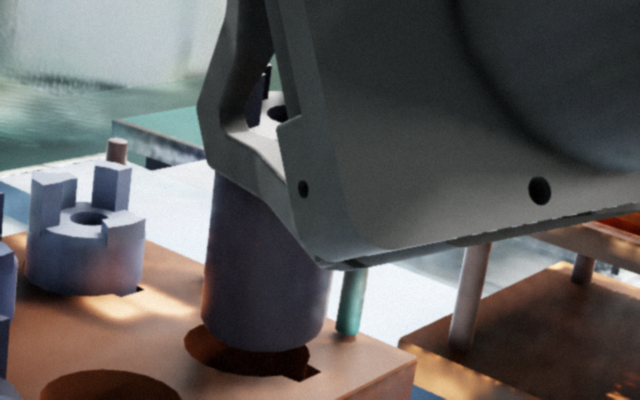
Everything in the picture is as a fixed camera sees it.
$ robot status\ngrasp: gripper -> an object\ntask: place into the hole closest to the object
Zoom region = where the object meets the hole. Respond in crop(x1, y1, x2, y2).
crop(170, 130, 440, 400)
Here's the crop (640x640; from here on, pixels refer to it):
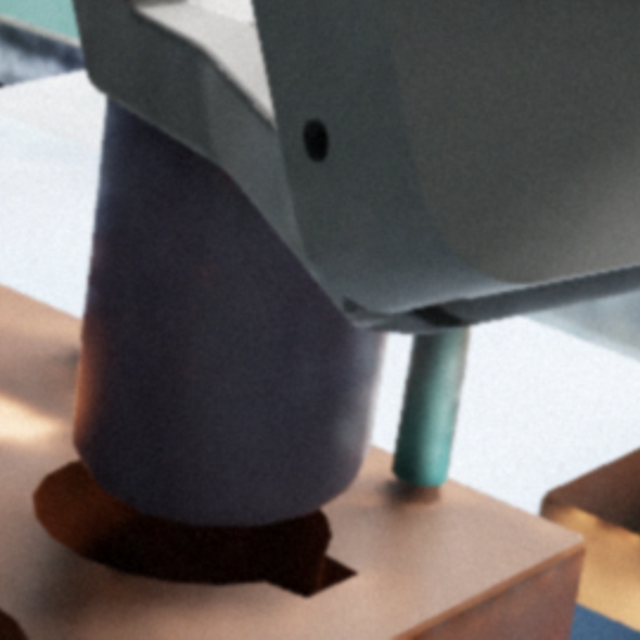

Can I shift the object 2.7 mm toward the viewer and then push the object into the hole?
No. Swing the object's tail end 9.0° away from the viewer, pivoting on its leading end. Then make that move, and push it straight in.

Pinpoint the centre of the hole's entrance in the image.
(201, 521)

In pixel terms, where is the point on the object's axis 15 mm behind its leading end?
(234, 315)

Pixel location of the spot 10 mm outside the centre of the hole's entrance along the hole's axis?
(214, 427)

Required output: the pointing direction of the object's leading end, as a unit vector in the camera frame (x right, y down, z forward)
[-0.13, 0.88, 0.45]

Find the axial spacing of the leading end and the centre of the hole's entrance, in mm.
6.7 mm

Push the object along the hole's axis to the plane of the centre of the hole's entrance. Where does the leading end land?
(208, 510)

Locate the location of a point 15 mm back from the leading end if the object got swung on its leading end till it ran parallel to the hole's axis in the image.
(236, 305)
